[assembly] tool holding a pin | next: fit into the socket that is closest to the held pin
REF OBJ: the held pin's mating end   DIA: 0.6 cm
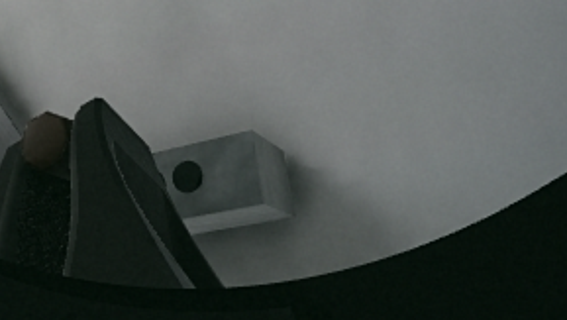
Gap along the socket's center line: 7.8 mm
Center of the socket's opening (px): (187, 176)
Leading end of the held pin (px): (163, 185)
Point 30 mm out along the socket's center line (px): (141, 159)
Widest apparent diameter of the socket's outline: 33 px
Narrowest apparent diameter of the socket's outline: 30 px
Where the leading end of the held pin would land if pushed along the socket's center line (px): (174, 188)
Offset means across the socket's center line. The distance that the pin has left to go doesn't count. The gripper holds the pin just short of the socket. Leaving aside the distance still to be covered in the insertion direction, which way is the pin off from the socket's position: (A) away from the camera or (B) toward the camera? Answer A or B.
A
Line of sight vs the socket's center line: 24 degrees
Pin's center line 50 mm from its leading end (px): (68, 149)
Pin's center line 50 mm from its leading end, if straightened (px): (67, 153)
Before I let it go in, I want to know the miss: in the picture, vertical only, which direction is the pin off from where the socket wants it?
Down
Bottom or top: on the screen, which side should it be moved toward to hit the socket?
top
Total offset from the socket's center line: 5.2 mm
